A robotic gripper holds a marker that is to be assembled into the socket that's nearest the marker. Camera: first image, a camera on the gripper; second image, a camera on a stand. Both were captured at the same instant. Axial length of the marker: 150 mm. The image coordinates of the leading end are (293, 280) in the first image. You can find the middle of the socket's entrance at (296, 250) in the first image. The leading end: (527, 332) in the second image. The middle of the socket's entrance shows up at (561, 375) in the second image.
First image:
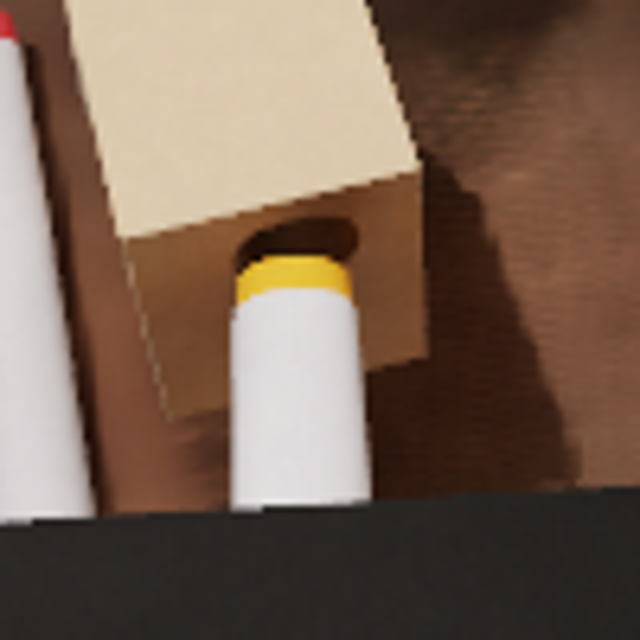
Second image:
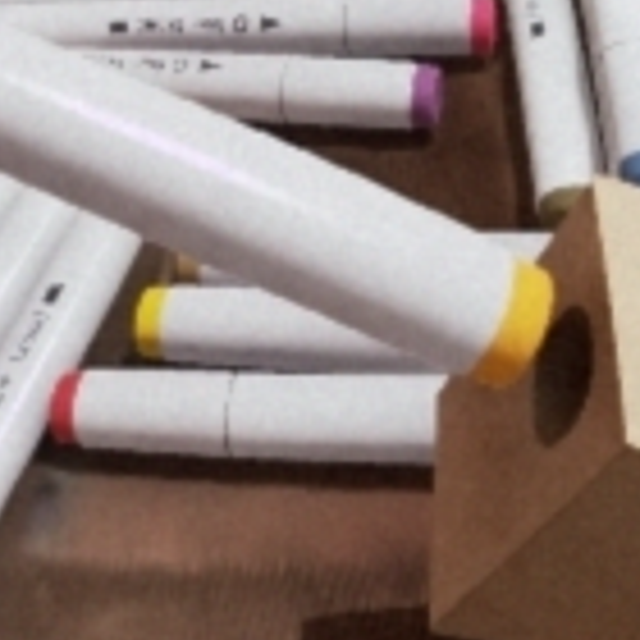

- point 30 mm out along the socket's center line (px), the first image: (353, 451)
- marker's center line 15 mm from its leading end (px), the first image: (297, 383)
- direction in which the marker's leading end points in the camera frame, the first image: [-0.09, -0.79, 0.60]
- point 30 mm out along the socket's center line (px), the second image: (326, 313)
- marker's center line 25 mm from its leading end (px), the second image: (332, 243)
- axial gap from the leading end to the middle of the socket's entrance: 6.6 mm
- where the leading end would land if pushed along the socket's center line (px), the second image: (576, 345)
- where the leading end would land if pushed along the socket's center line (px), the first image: (282, 238)
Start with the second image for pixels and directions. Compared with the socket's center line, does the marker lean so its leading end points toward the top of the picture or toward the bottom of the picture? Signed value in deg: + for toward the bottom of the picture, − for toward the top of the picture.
9
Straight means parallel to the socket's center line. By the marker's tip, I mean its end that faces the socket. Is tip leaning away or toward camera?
toward
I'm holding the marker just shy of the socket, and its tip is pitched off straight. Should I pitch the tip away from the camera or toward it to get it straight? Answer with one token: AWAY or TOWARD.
AWAY
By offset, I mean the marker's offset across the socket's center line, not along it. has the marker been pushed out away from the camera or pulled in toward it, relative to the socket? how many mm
pulled in toward the camera, 1.7 mm
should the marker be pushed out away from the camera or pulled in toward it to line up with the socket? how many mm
pushed out away from the camera, 1.7 mm
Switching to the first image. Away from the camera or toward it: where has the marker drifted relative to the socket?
Toward it
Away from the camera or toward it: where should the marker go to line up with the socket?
Away from it
